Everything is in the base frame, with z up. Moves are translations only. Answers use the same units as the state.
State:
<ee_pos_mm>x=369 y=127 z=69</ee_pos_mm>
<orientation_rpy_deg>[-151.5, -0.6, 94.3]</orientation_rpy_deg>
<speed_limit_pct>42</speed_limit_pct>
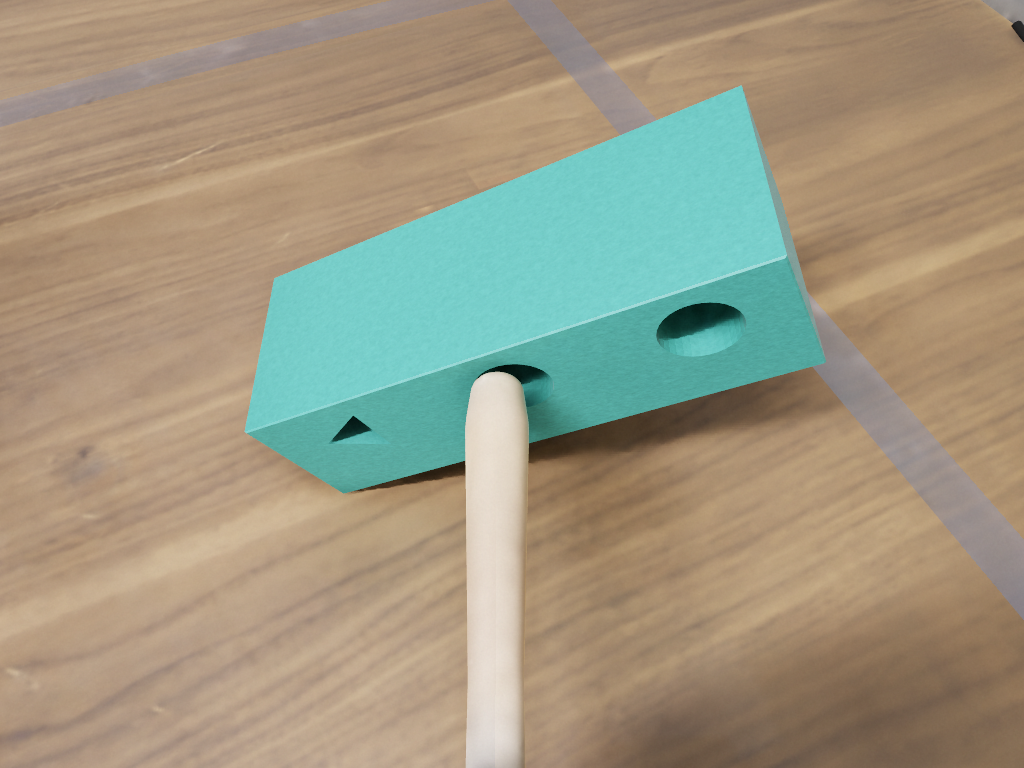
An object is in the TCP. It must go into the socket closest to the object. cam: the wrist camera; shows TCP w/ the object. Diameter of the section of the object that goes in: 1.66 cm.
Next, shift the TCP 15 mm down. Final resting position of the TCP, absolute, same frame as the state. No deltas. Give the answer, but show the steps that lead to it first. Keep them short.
Now at x=369 y=127 z=69
Move by x=0 y=0 z=-15
x: 369 + 0 = 369
y: 127 + 0 = 127
z: 69 - 15 = 54
Answer: x=369 y=127 z=54
